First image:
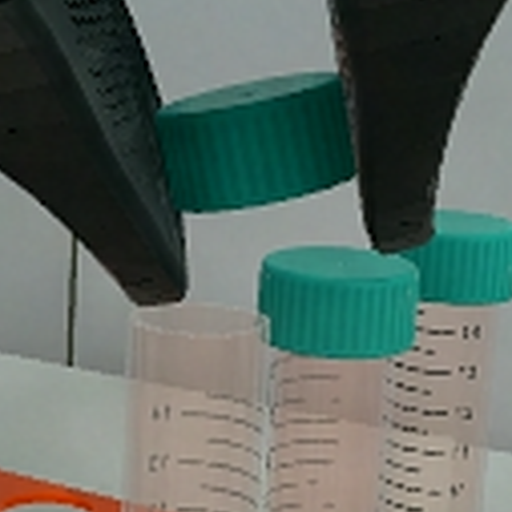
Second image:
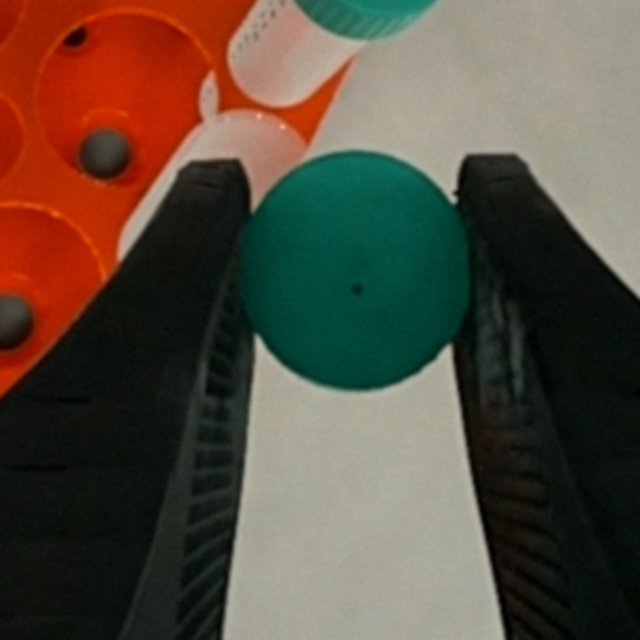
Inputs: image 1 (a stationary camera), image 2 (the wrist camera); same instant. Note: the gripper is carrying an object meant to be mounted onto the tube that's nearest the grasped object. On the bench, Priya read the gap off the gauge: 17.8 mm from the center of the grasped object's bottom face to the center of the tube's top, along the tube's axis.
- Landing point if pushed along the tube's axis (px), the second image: [311, 289]
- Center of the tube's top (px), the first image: [199, 317]
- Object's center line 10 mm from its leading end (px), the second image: [356, 265]
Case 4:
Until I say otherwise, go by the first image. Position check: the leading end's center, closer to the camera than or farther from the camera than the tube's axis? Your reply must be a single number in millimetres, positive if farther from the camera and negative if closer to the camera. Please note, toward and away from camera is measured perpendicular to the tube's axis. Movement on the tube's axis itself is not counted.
-11.9
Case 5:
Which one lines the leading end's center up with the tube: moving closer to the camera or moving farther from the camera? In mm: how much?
11.9 mm farther
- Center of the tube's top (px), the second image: [245, 182]
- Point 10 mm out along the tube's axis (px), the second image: [262, 167]
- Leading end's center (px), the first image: [268, 187]
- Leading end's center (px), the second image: [354, 275]
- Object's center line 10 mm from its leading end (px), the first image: [249, 97]
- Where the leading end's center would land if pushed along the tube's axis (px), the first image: [260, 346]
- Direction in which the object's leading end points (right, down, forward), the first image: [0.20, 0.95, 0.24]
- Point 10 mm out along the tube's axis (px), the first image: [203, 234]
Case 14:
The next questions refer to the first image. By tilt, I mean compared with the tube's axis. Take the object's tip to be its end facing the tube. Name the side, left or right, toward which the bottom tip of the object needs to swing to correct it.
left
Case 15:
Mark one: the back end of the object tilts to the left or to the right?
left
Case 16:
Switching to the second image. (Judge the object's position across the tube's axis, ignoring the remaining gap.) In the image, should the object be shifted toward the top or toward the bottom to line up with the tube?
Toward the top
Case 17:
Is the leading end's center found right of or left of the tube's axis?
Right
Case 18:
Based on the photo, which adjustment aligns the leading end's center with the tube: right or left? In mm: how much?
7.7 mm left
